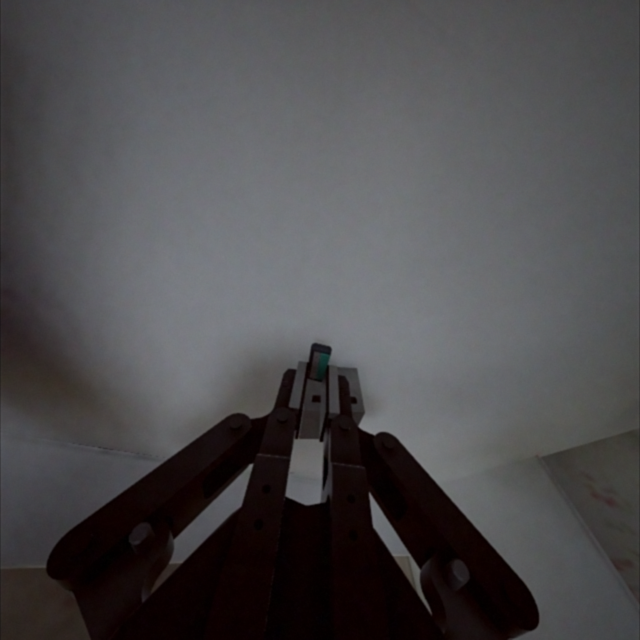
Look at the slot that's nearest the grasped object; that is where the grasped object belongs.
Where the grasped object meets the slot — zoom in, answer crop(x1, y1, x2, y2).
crop(240, 300, 350, 410)
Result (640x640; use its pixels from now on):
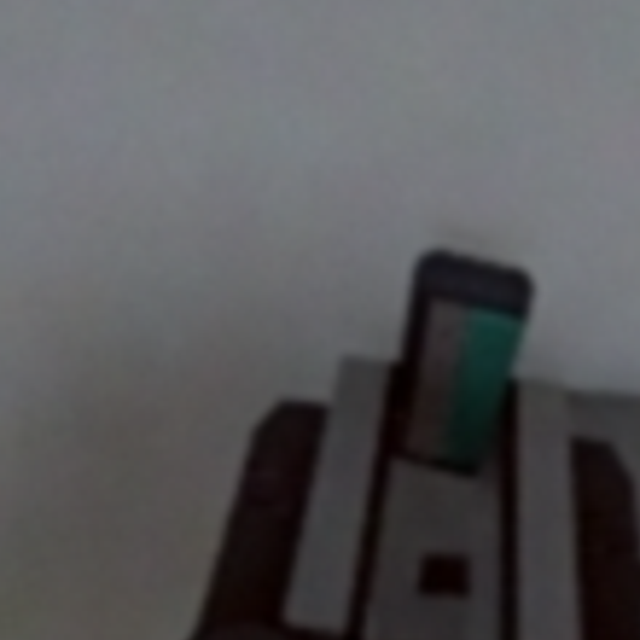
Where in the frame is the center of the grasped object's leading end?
(435, 449)
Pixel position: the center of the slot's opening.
(461, 575)
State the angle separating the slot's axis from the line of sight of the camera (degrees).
31°
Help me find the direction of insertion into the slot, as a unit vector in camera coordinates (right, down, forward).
[-0.12, 0.74, 0.66]
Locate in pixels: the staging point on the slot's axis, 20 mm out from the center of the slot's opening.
(482, 485)
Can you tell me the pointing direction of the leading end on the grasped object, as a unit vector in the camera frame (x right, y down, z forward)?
[-0.11, 0.60, 0.79]
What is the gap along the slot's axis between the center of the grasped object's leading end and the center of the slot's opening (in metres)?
0.0257 m
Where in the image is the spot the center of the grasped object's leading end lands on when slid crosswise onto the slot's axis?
(489, 457)
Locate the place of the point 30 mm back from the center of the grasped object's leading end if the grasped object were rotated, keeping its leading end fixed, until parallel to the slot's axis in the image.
(468, 273)
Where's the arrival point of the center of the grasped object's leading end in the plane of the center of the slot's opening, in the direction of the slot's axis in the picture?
(413, 569)
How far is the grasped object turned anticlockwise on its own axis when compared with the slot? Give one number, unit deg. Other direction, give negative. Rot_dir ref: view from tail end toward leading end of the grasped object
-13
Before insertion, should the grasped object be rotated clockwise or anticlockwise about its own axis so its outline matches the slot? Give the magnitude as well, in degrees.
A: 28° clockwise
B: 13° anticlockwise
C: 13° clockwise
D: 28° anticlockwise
B
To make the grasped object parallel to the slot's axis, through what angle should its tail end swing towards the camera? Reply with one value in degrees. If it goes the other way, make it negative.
-11
